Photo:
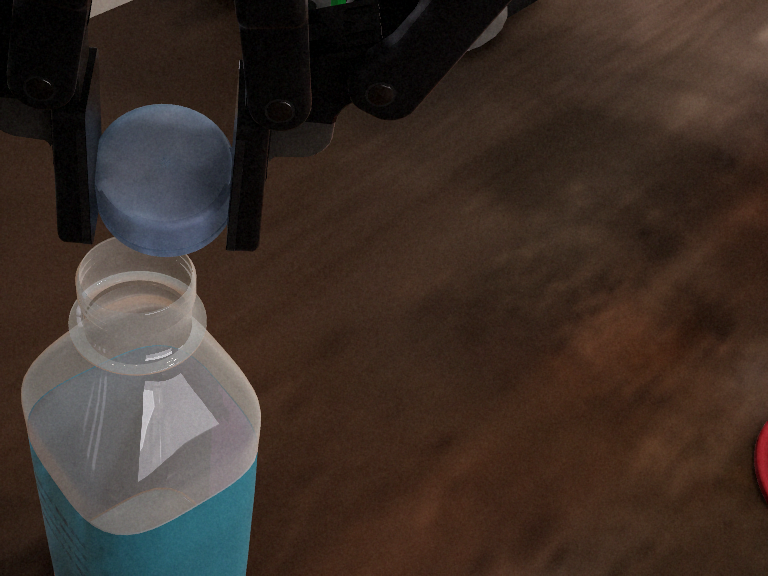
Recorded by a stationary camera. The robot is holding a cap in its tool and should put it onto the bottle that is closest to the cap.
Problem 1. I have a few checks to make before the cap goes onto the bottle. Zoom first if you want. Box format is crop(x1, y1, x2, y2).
crop(0, 0, 350, 350)
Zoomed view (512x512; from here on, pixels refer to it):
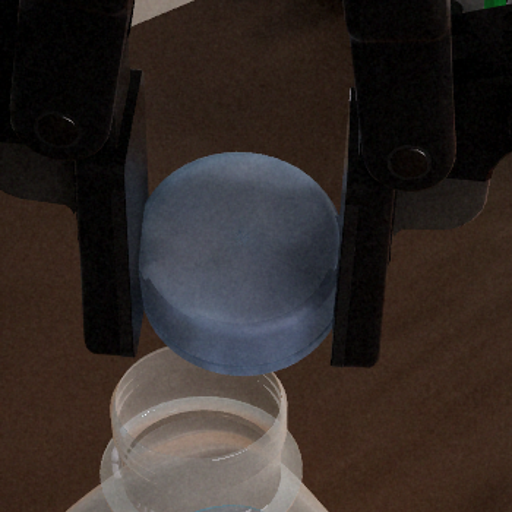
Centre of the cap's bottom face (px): [243, 285]
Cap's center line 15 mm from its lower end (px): [241, 241]
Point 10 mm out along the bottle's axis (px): [197, 354]
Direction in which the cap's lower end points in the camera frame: [-0.17, 0.35, 0.92]
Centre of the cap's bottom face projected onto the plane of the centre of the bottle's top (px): [244, 347]
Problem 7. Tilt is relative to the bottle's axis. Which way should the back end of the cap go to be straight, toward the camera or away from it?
Away from the camera, by 22°.
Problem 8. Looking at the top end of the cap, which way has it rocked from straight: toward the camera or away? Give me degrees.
Toward the camera, 22°
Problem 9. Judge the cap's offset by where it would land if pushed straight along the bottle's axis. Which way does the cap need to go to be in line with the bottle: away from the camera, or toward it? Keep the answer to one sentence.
It needs to go toward the camera.
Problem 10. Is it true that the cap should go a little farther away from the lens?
No
